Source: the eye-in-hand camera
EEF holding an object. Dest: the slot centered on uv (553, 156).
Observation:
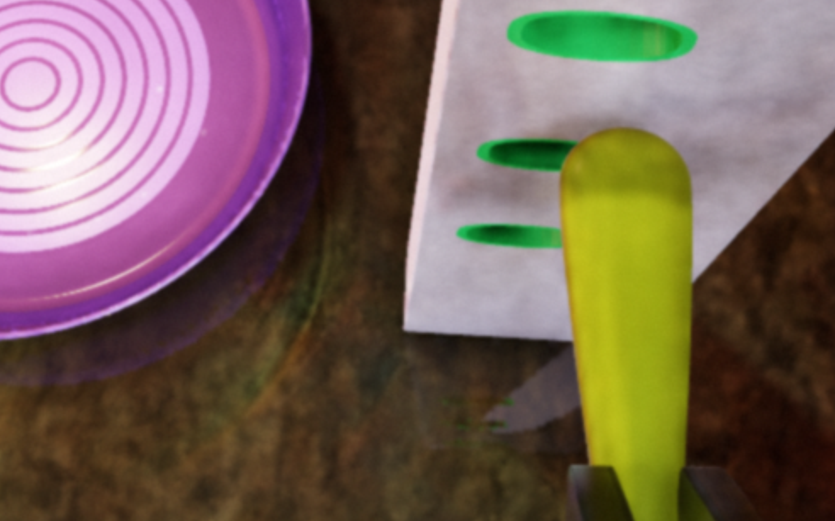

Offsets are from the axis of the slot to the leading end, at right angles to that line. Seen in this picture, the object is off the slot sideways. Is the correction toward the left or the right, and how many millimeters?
Toward the left, 12.5 mm
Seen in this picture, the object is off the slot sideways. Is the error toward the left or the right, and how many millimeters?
Toward the right, 12.5 mm
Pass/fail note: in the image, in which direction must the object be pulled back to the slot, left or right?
Left
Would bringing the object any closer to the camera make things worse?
Yes
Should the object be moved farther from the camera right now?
Yes
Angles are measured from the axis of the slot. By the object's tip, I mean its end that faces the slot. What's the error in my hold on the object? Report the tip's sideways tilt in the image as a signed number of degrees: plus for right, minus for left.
-1.9°
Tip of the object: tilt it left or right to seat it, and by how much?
Right by 1.9°
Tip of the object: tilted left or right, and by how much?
Left by 1.9°
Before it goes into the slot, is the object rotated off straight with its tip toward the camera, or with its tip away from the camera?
It's rotated with its tip toward the camera.
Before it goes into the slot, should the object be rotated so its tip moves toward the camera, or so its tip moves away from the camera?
It should be rotated so its tip moves away from the camera.
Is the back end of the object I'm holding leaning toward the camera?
No.
